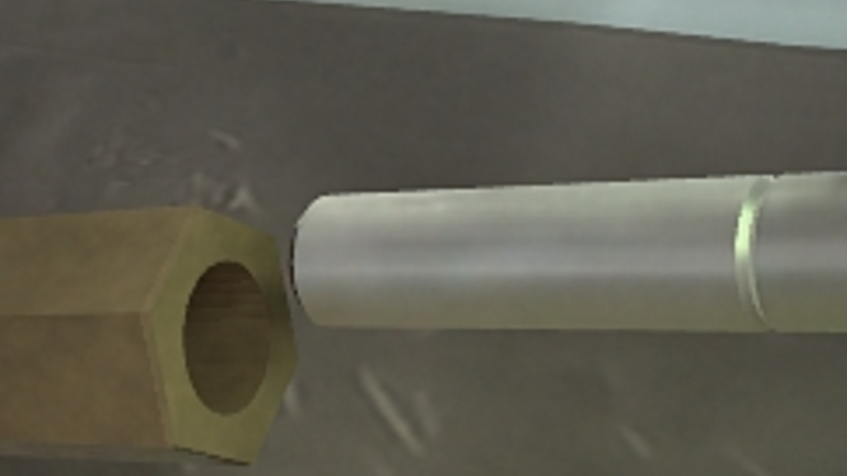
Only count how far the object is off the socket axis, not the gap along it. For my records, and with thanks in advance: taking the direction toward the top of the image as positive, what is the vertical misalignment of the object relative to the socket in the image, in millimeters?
+5 mm
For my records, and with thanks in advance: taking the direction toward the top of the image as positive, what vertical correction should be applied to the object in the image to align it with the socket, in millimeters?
-5 mm
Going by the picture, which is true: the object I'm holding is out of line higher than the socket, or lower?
higher
